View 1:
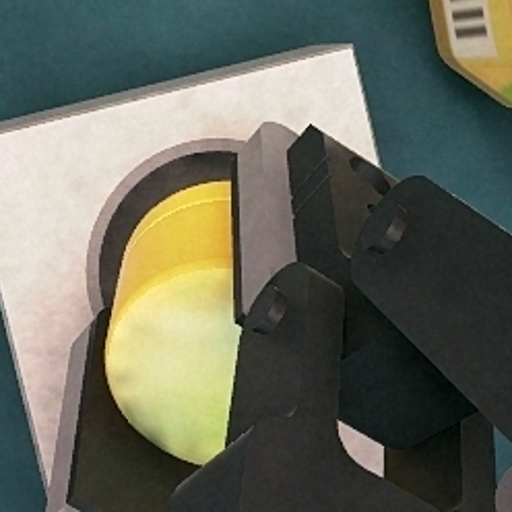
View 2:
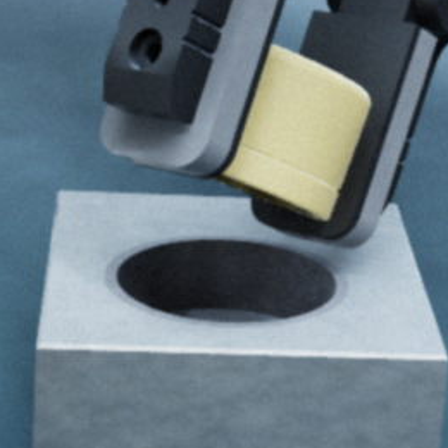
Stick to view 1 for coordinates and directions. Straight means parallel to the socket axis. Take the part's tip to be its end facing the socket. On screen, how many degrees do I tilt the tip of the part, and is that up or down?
24°, down
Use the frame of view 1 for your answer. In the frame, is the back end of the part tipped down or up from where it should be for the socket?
down
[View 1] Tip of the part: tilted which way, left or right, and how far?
15° to the right
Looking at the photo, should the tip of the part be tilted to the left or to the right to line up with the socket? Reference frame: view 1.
To the left.
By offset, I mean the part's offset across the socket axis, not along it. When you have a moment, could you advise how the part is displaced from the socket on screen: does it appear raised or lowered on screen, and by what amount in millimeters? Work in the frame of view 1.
Raised, 0.6 mm
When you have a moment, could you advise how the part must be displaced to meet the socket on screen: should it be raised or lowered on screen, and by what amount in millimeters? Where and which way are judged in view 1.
Lowered, 0.6 mm
